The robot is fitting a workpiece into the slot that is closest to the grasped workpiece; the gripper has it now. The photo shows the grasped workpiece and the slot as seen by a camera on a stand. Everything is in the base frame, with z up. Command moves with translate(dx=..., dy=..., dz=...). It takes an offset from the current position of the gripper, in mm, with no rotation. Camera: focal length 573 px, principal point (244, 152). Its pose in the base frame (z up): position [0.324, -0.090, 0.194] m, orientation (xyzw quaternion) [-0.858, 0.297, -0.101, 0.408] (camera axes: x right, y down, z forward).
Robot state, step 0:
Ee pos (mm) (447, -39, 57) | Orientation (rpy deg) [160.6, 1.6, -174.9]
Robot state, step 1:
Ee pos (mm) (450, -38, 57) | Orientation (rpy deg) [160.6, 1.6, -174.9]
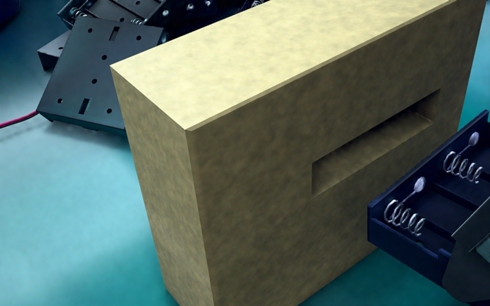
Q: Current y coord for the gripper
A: -38 mm
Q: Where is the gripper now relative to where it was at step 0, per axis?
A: (3, 1, 0)
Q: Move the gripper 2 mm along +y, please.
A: translate(dx=0, dy=2, dz=0)
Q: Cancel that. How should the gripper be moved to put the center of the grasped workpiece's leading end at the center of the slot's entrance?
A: translate(dx=0, dy=21, dz=0)
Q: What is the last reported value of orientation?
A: [160.6, 1.6, -174.9]
